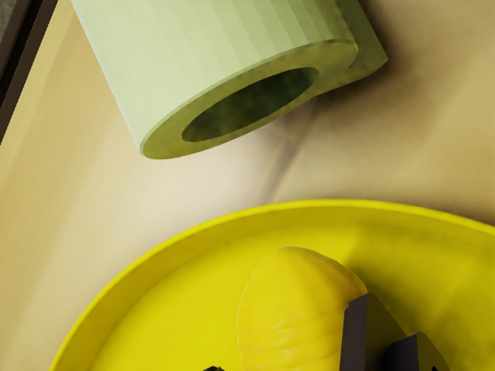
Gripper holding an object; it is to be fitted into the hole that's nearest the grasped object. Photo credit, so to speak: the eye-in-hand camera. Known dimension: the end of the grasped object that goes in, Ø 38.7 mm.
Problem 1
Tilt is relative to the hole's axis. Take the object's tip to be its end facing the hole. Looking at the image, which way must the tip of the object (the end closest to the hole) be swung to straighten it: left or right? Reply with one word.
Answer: left

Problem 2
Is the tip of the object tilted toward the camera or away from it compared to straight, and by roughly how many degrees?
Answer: Toward the camera, 1.6°

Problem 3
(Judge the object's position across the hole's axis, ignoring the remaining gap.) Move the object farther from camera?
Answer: No

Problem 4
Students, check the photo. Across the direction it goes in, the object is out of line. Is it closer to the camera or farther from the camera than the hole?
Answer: Farther

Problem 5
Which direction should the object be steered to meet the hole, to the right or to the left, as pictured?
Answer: It should be steered to the right.

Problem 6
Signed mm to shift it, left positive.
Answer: -9.1 mm

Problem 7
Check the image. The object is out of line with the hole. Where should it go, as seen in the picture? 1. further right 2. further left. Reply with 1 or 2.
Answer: 1
